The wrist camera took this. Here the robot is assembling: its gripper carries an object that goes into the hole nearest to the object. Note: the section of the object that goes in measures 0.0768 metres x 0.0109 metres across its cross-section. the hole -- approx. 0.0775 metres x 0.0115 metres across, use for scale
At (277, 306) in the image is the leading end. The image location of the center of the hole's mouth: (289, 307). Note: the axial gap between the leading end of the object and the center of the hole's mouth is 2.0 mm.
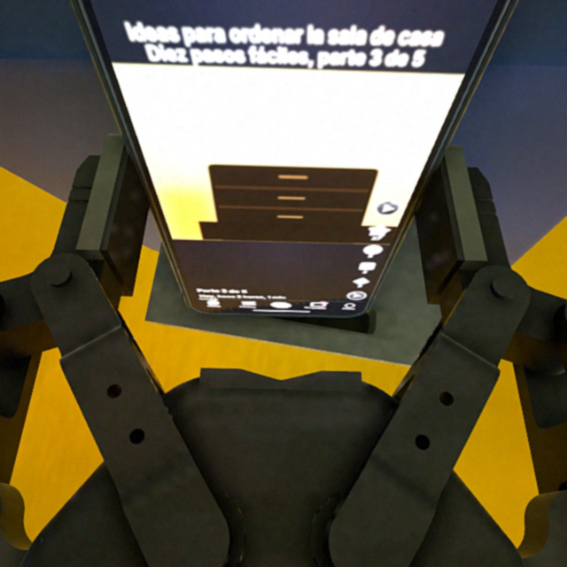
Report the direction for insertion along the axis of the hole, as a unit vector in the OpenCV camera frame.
[-0.02, 0.16, 0.99]
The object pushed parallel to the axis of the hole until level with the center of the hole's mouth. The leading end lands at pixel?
(277, 307)
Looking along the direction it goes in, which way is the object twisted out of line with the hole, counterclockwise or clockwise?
It's twisted 8.3° counterclockwise out of line.
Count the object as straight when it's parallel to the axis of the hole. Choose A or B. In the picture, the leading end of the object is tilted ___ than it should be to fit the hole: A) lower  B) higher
A
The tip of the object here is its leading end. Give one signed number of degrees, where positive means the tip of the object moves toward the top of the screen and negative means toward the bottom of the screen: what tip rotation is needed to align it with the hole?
17.7
